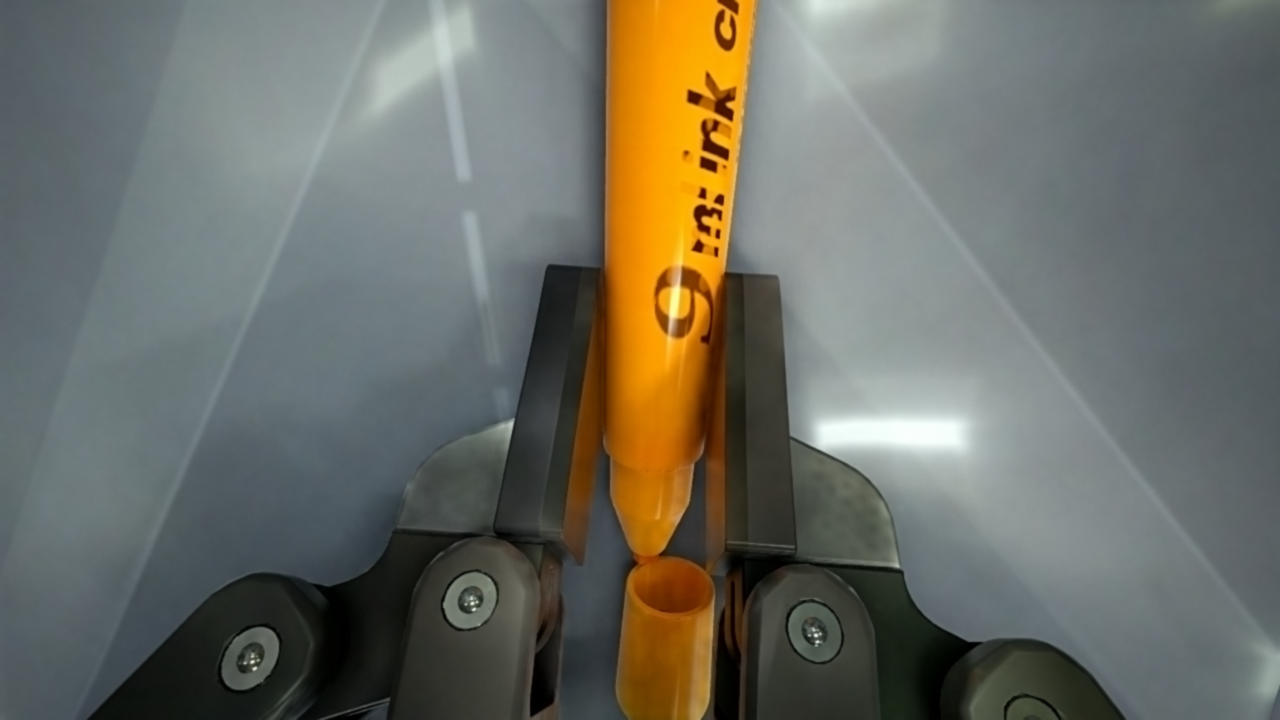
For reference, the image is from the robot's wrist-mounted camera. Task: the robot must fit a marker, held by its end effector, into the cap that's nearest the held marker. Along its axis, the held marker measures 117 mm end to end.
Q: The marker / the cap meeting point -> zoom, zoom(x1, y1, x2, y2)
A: zoom(510, 440, 790, 720)
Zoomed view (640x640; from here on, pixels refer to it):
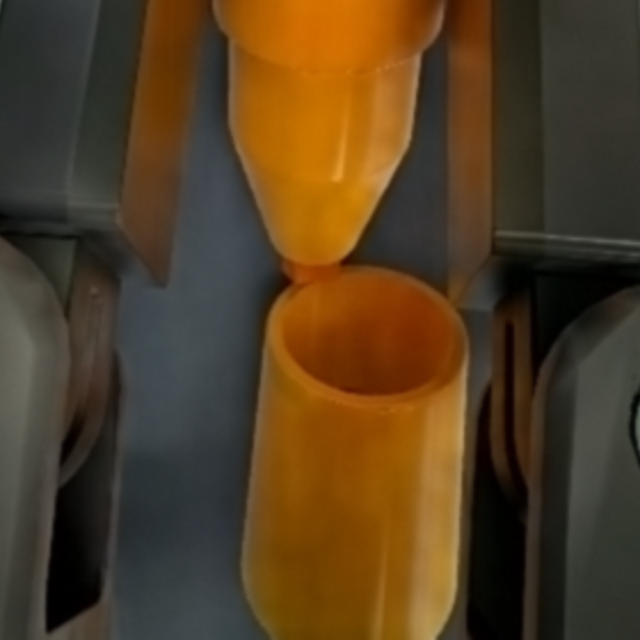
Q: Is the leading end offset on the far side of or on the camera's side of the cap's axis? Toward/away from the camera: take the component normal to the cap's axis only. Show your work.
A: Leading end at (315, 281), cap at (366, 330)
Gap along the axis ≈ 1.6 mm
Pushed straight in, it lands at (314, 297)
Its miss has a component of 27.9 px away from the camera
Scale that way ≈ 8.58 px/mm
Offset = 27.9 / 8.58 = 3.3 mm
Answer: Far side
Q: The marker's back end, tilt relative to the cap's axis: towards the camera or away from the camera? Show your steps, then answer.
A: Leading end at (315, 281)
20 mm back along its center line: (329, 76)
If it were straight, that would be at (329, 63)
The difference has a component of 11.9 px towards the camera
At about 6.55 px/mm, that's 11.9 / 6.55 = 1.8 mm
Its back end leans asin(1.8 / 20) = 5° that way, so its leading end points away from the camera
Answer: Towards
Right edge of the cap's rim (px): (453, 338)
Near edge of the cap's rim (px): (364, 395)
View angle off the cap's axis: 50 degrees
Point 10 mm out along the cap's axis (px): (375, 222)
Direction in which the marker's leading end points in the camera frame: [-0.05, 0.92, 0.38]
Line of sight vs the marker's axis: 46 degrees
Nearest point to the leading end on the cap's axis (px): (368, 313)
